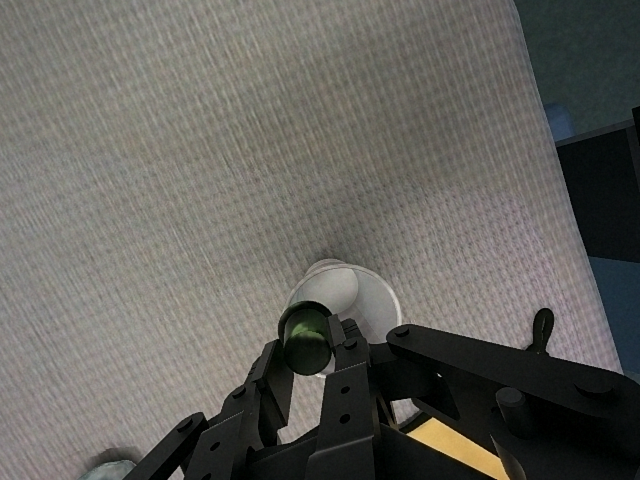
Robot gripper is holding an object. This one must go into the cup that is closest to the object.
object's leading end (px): (307, 328)
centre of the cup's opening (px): (342, 323)
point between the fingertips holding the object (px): (309, 350)
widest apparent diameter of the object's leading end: 59 px
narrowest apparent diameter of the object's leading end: 56 px
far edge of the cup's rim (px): (351, 376)
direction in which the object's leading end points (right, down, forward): [-0.06, -0.09, 0.99]
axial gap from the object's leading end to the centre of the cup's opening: 3.9 mm
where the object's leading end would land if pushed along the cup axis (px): (307, 325)
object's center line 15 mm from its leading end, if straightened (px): (307, 340)
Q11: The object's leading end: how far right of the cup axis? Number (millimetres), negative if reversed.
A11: -21.1
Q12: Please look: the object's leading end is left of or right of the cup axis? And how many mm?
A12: left, 21.1 mm
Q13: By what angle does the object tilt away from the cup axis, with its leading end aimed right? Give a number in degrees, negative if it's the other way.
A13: 0
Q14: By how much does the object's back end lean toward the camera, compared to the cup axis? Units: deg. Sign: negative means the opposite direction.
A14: 0
